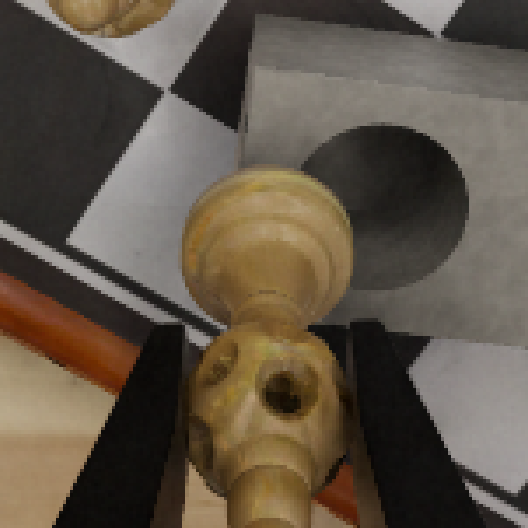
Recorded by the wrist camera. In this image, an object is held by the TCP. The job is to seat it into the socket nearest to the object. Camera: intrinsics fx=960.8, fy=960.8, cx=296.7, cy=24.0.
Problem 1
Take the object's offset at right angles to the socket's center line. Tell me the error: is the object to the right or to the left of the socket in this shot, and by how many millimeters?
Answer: To the left, 19.1 millimeters
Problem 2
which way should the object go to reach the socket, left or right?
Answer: right
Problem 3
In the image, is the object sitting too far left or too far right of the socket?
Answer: Left
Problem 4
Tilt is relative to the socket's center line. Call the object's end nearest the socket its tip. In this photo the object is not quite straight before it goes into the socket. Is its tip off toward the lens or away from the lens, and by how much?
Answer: Toward the lens, 5°
